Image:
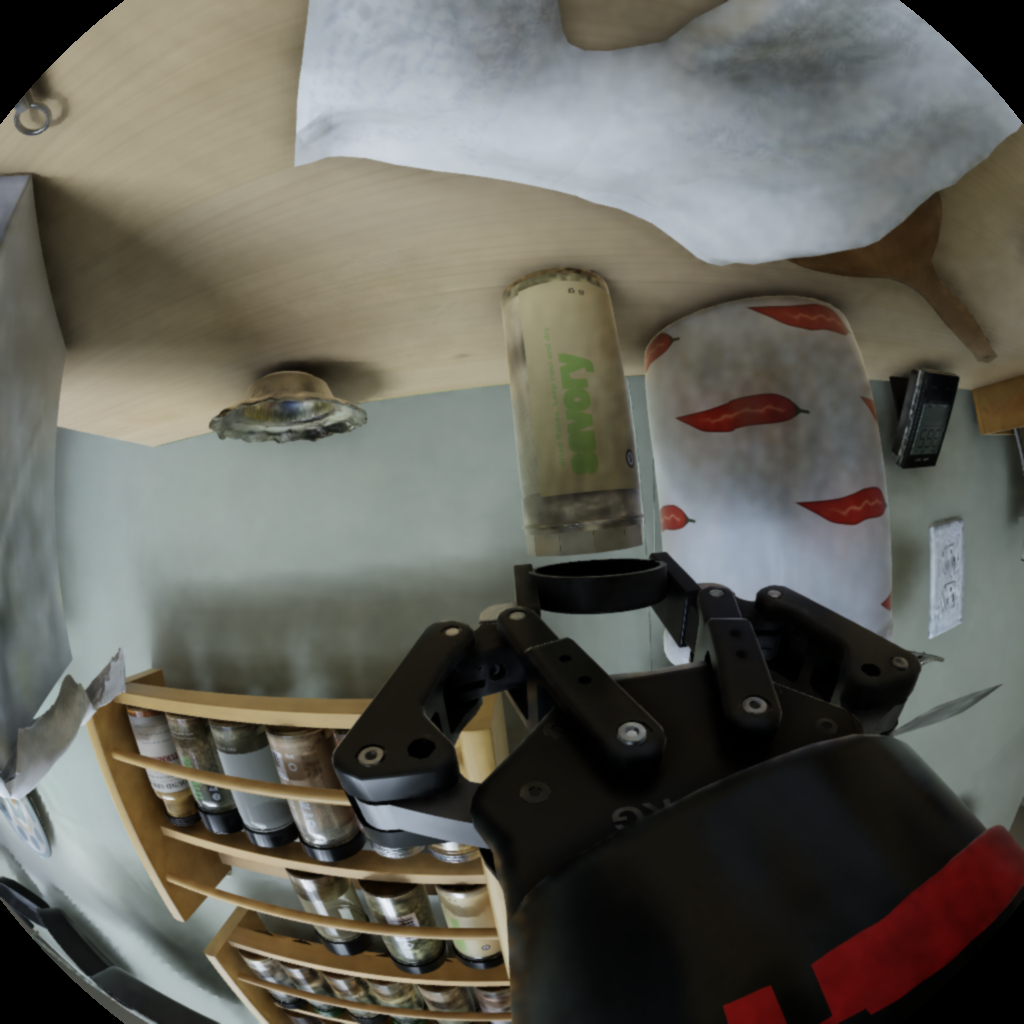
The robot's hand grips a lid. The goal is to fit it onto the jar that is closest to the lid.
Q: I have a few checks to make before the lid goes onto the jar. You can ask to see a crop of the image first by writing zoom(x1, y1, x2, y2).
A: zoom(470, 390, 750, 670)
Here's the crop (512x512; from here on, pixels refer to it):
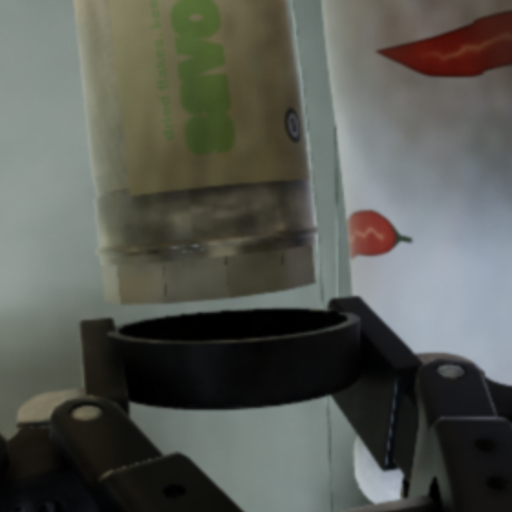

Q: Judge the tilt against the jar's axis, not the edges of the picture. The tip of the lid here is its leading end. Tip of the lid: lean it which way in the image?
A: Left

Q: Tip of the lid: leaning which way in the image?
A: Right

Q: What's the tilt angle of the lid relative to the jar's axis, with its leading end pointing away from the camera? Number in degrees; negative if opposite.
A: 0

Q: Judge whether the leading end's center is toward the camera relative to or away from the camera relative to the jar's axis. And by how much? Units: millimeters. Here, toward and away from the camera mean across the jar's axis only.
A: Unclear from this view: probably between 13.0 mm toward and 7.0 mm away. I'd look again from closer, or from another side.

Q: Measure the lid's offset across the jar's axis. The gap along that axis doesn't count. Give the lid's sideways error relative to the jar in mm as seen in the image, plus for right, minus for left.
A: +3.6 mm

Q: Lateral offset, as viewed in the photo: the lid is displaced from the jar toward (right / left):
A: Right

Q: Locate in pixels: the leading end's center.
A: (232, 323)

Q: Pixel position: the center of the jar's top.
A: (211, 290)

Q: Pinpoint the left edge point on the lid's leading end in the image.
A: (107, 329)

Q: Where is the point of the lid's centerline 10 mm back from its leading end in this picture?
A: (235, 373)

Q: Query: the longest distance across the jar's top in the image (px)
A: 210 px

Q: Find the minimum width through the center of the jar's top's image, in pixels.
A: 17 px

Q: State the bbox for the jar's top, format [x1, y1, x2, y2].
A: [106, 277, 316, 304]

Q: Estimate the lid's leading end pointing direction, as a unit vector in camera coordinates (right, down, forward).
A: [-0.06, -1.00, 0.01]

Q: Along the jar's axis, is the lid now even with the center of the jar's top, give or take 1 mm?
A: No

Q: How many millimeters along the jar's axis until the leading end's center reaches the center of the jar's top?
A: 6.3 mm

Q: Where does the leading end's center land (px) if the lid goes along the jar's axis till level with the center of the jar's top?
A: (230, 291)
